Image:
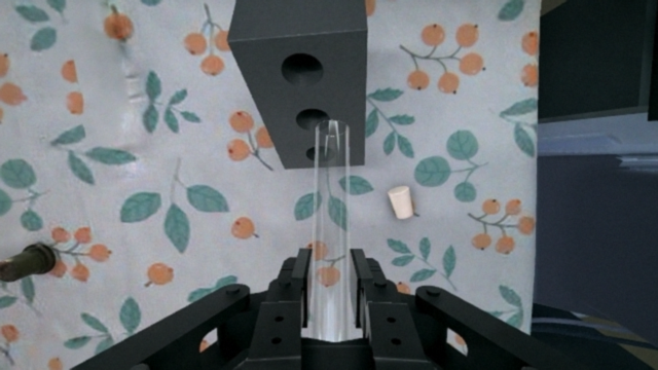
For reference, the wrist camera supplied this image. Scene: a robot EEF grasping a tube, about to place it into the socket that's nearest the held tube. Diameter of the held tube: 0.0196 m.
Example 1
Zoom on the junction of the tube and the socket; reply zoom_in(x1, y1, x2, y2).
zoom_in(260, 60, 430, 230)
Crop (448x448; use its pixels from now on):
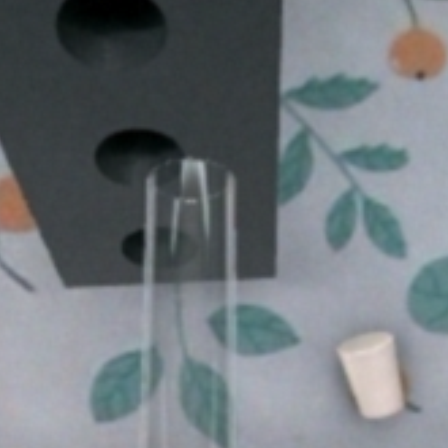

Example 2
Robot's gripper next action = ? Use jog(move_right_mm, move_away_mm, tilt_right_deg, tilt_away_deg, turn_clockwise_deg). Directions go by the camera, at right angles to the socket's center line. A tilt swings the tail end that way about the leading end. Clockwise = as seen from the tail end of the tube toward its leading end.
jog(-11.6, -1.3, 0, -9, 0)

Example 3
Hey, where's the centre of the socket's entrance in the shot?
[140, 159]

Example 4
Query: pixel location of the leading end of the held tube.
[190, 180]

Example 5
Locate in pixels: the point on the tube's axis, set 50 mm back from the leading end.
[188, 394]

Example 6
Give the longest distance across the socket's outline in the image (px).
91 px

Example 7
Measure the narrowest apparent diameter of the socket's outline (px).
59 px

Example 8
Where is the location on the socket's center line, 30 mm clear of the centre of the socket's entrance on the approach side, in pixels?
[136, 271]

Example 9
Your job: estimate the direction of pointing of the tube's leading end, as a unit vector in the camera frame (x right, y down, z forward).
[0.01, -0.95, 0.31]

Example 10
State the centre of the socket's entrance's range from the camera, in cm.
18.3 cm

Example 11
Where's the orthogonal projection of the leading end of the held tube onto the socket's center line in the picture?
[139, 175]

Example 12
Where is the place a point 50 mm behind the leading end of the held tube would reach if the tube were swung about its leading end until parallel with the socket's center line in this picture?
[191, 381]
